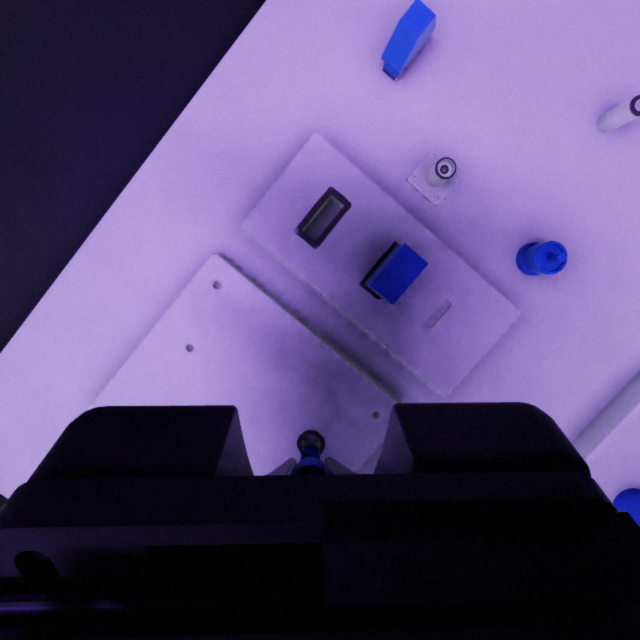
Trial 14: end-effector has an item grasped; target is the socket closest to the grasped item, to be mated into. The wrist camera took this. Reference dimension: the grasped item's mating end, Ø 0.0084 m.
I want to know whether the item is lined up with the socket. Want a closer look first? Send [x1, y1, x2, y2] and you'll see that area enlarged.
[280, 420, 380, 520]
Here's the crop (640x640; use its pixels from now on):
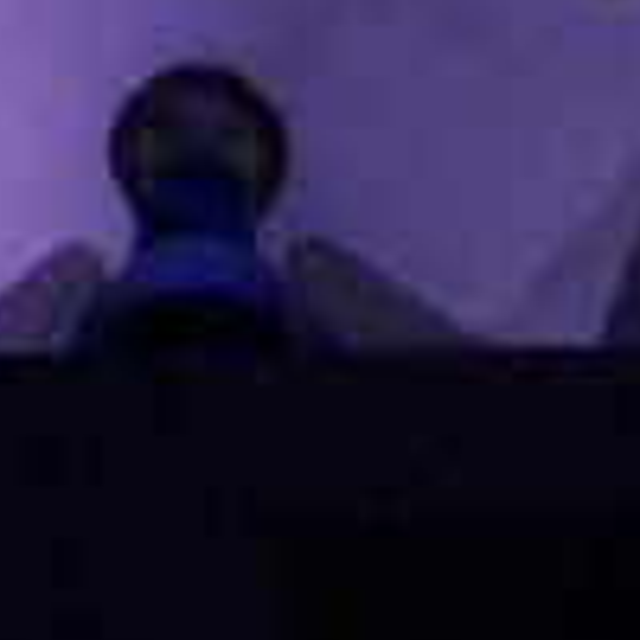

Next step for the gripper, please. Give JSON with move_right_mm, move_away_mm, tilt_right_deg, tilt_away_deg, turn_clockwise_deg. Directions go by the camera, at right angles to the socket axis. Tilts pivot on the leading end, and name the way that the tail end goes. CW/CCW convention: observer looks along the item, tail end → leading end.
{"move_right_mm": 0.2, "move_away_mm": -2.8, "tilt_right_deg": -1, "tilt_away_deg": 4, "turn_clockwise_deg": 0}

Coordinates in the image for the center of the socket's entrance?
(198, 153)

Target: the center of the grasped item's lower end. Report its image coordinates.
(193, 208)

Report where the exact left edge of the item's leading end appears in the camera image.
(132, 206)

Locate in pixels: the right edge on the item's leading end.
(254, 211)

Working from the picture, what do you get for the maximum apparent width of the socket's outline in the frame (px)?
125 px

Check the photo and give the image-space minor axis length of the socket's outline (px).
118 px

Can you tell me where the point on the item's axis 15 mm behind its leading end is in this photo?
(194, 300)

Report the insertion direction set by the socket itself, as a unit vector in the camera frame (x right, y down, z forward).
[0.00, -0.12, 0.99]

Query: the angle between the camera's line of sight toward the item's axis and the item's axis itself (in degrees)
22 degrees

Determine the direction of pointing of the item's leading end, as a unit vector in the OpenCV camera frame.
[-0.03, -0.05, 1.00]

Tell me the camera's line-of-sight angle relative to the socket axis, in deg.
25 degrees

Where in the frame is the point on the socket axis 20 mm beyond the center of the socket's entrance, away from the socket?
(191, 292)

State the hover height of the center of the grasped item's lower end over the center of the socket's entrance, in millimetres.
3 mm

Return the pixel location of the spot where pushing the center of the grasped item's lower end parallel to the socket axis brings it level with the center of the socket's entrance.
(194, 191)
